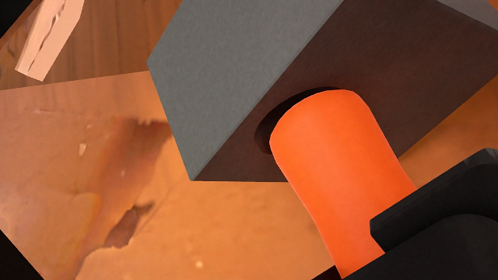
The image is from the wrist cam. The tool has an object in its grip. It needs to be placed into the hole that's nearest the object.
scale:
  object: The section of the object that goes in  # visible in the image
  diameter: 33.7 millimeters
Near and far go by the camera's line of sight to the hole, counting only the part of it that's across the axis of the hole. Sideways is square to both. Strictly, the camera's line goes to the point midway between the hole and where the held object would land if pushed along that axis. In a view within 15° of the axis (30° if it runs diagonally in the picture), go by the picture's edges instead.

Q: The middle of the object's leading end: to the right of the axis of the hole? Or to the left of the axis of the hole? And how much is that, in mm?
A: right, 3 mm
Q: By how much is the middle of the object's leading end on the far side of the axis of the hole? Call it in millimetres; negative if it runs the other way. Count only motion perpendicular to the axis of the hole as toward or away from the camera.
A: -1
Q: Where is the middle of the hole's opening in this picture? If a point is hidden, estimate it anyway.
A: (302, 122)
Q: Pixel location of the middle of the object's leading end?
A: (312, 120)
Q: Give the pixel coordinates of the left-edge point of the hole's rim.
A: (256, 148)
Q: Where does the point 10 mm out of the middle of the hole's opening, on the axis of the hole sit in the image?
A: (315, 146)
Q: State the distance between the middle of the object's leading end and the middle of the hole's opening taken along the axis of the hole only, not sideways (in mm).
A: 1 mm
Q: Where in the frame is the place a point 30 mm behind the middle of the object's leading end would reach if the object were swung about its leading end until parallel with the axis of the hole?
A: (356, 197)
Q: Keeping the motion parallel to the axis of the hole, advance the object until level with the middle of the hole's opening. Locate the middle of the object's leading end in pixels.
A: (311, 116)
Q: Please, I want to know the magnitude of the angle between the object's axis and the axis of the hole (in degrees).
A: 1°
